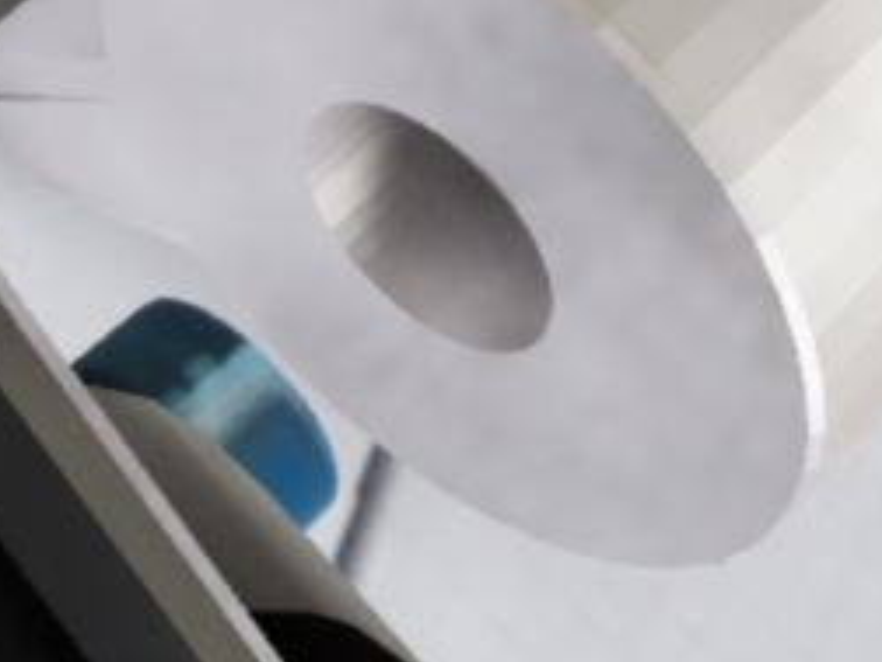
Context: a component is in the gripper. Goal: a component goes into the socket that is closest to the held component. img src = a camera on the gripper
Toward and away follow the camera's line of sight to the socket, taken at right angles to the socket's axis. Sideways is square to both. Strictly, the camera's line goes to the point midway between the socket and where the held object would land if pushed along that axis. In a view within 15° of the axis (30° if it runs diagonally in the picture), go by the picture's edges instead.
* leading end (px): (238, 403)
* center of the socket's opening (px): (424, 229)
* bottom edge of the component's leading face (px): (334, 505)
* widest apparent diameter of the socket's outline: 316 px
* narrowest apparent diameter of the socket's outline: 157 px
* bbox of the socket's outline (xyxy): [303, 102, 552, 352]
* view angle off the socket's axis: 60°
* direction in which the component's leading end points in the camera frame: [0.72, -0.61, 0.33]
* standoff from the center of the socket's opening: 13.7 mm
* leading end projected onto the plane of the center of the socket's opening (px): (402, 249)

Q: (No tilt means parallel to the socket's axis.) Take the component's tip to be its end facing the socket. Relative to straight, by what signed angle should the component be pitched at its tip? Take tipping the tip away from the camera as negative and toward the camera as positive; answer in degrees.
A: -2°

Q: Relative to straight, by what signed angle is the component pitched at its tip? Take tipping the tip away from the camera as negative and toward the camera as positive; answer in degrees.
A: +2°

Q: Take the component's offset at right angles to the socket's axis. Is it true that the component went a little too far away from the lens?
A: Yes

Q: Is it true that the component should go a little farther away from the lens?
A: No
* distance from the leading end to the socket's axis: 3.3 mm
